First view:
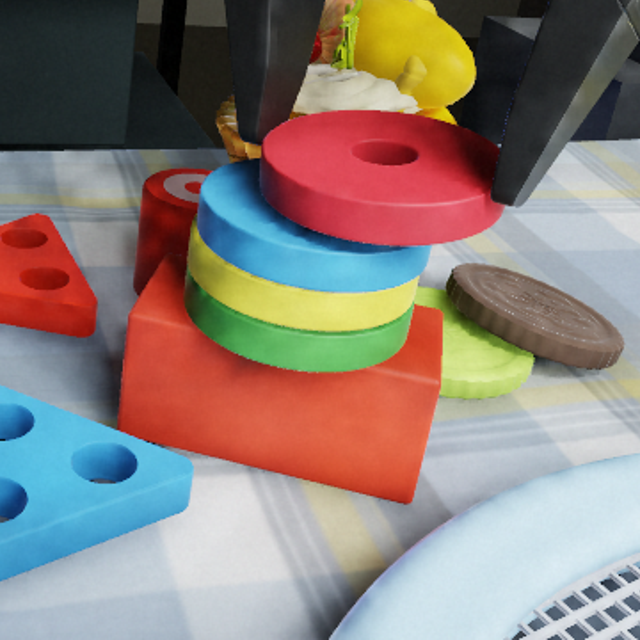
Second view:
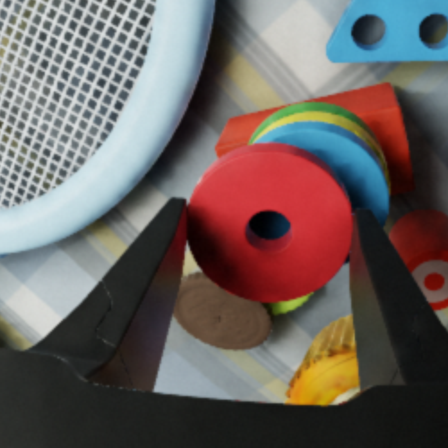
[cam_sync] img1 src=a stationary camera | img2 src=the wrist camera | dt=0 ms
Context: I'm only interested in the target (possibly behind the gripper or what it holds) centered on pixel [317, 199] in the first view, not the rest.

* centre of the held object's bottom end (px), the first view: (379, 191)
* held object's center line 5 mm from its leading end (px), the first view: (382, 165)
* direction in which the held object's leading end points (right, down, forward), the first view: [-0.02, 0.90, 0.44]
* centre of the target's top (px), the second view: (309, 205)
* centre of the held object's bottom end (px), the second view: (270, 219)
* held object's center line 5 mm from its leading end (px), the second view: (269, 227)
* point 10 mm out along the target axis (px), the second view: (308, 223)
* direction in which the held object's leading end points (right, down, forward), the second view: [0.07, -0.33, 0.94]
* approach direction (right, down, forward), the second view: [0.12, -0.39, 0.91]
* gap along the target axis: 4.0 mm
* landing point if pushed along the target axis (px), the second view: (271, 212)
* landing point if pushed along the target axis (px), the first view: (375, 211)
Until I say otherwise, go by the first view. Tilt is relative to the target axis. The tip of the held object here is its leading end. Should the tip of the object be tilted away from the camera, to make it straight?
No
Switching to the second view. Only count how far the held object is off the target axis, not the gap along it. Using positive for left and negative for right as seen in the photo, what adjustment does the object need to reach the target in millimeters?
-10.1 mm
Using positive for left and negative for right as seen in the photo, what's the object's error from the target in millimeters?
+10.1 mm
